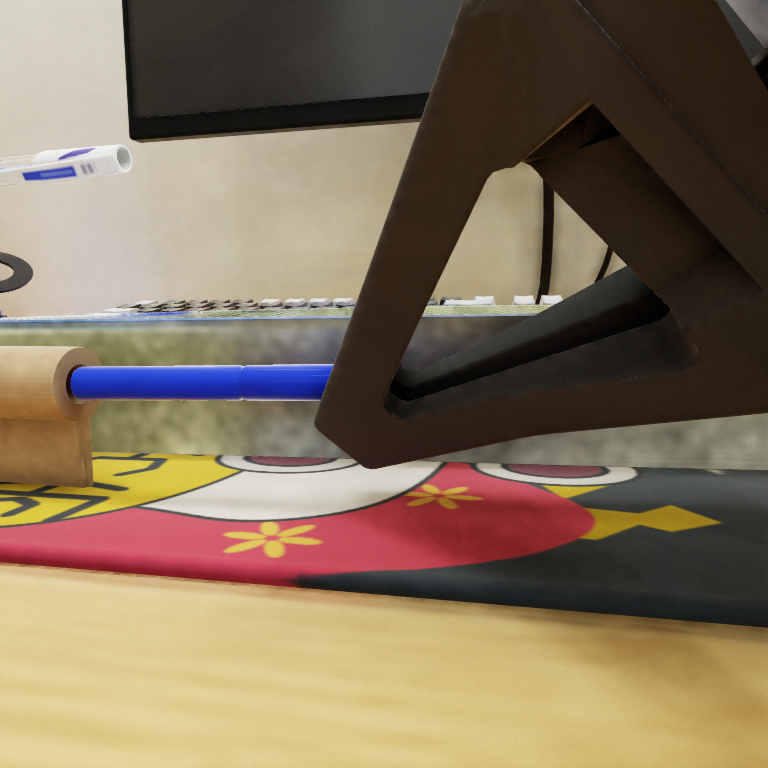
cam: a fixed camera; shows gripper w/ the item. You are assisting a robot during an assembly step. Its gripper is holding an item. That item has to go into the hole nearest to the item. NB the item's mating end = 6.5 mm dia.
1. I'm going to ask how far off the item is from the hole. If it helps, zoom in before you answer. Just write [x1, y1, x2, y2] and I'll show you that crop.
[40, 300, 240, 500]
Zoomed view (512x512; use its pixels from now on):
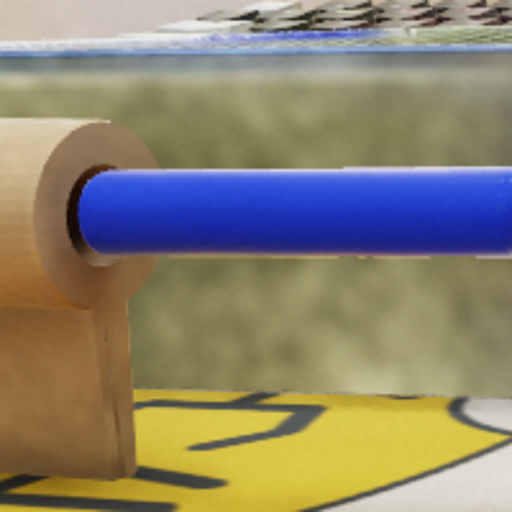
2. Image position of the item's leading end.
(103, 213)
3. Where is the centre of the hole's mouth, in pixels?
(103, 215)
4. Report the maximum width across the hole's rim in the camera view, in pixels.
103 px
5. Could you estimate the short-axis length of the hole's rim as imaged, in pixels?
73 px
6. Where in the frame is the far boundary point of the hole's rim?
(139, 216)
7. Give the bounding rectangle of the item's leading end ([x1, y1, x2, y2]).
[75, 170, 129, 256]
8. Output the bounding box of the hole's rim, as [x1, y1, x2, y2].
[65, 163, 139, 266]
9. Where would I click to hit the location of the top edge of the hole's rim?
(105, 163)
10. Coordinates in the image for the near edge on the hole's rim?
(65, 214)
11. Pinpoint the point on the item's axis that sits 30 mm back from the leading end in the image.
(472, 212)
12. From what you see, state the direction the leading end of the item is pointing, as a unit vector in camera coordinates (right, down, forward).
[-0.98, 0.00, 0.17]
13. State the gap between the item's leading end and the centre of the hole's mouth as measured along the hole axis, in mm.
2.3 mm
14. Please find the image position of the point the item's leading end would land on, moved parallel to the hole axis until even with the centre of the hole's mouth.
(78, 213)
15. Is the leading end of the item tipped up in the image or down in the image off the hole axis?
Down
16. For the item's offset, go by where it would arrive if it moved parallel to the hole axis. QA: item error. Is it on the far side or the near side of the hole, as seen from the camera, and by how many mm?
Near side, 2.8 mm
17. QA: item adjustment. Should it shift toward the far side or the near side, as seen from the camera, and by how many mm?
Far side, 2.8 mm
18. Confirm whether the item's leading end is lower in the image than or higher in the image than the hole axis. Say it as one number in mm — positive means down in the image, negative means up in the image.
-0.1
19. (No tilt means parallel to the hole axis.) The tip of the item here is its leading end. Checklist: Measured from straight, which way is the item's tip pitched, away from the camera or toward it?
The tip is pitched 6° toward the camera.
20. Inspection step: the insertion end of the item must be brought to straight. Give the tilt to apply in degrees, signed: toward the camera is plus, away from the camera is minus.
-6°
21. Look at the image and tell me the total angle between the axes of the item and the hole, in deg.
6°
